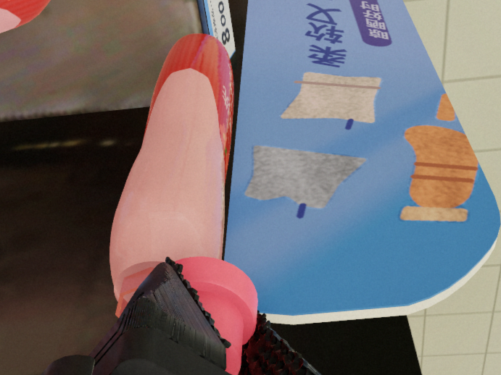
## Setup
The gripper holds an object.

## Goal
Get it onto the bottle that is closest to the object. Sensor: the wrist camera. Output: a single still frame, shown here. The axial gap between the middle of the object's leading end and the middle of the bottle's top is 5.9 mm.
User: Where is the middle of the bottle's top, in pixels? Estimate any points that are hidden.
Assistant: (156, 312)
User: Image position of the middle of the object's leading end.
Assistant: (203, 298)
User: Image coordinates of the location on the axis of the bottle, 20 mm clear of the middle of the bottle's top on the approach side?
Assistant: (146, 360)
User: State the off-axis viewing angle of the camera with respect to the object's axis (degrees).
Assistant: 44°
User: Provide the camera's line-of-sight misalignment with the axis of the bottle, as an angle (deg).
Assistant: 51°
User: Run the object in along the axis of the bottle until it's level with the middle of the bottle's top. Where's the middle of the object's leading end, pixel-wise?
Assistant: (205, 285)
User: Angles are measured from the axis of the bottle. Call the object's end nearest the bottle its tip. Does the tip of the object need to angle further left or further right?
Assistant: Further left
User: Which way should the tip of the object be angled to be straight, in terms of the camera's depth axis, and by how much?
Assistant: Toward the camera, 5°
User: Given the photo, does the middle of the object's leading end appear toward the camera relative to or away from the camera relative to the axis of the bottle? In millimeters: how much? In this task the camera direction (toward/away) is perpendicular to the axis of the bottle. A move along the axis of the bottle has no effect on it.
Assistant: Toward, 18.3 mm
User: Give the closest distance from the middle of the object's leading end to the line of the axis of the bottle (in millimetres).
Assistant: 24.1 mm
